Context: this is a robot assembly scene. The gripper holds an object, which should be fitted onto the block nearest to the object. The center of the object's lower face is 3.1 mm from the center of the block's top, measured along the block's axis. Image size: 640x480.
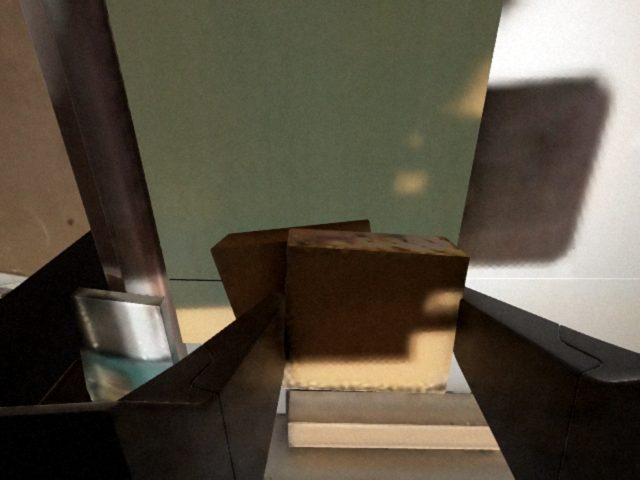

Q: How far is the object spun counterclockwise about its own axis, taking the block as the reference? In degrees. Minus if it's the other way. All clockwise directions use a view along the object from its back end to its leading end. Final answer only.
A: -14
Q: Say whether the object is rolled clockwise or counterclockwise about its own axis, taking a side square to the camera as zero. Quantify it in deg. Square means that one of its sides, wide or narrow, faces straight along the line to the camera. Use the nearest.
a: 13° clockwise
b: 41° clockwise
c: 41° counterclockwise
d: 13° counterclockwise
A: a
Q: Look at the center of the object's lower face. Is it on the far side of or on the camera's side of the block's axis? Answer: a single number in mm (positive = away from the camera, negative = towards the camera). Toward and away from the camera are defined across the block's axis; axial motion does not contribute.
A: -3.1
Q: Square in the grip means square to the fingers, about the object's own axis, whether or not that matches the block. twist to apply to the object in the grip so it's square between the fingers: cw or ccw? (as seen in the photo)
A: ccw
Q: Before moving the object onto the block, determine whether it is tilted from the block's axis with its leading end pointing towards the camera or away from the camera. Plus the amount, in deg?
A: Away, 1°
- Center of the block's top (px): [302, 302]
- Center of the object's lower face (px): [361, 298]
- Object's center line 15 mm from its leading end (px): [366, 331]
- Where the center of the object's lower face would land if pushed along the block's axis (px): [361, 292]
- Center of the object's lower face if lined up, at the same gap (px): [302, 308]
